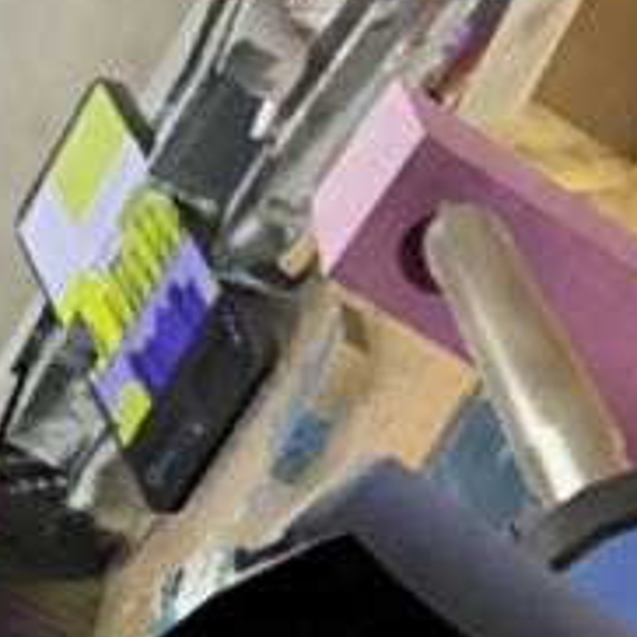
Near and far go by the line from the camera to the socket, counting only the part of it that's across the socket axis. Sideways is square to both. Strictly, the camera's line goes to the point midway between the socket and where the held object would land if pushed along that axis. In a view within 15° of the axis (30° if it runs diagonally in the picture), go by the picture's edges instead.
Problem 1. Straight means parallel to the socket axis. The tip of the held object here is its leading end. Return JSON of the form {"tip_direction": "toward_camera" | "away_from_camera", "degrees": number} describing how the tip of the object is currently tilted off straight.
{"tip_direction": "toward_camera", "degrees": 4}
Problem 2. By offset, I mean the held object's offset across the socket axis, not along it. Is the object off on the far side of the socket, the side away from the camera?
No
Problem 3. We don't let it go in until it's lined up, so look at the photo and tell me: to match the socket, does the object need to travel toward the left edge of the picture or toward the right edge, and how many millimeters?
Toward the left edge, 3.2 mm
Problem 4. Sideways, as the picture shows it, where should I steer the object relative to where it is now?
Further left
